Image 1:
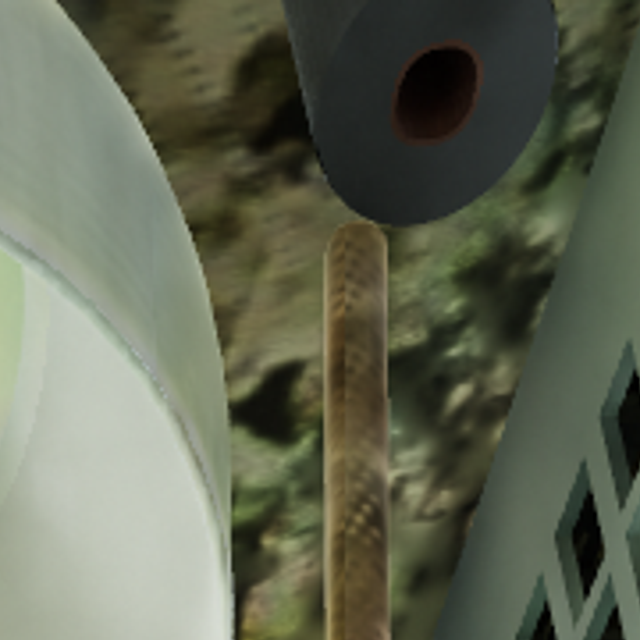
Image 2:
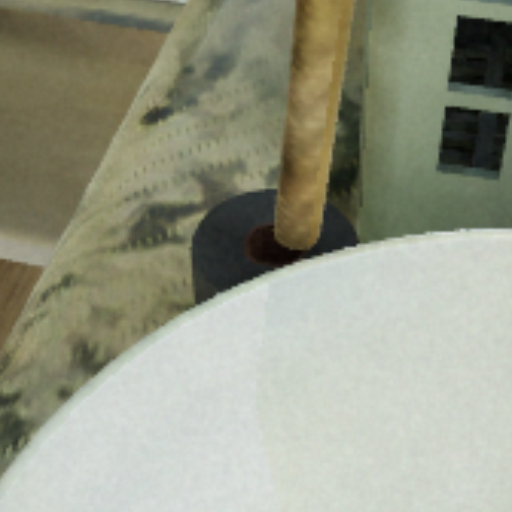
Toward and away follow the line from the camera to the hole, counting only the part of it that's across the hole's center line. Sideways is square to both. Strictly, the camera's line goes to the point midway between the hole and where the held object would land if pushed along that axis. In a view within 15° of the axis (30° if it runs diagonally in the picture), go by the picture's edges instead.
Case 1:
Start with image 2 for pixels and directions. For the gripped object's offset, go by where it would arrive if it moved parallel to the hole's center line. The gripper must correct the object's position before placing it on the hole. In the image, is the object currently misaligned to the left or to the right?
To the right

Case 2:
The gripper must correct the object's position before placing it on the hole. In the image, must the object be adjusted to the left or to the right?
To the left

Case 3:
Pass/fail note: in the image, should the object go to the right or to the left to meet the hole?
To the left

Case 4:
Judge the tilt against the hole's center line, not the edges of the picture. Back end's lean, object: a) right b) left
a

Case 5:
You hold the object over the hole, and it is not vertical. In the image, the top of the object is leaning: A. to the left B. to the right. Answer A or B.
B

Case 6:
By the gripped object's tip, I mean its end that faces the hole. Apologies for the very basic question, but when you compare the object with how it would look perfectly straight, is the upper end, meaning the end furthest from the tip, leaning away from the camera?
No

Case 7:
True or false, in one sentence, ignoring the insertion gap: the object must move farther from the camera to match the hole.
True, it must move farther from the camera.
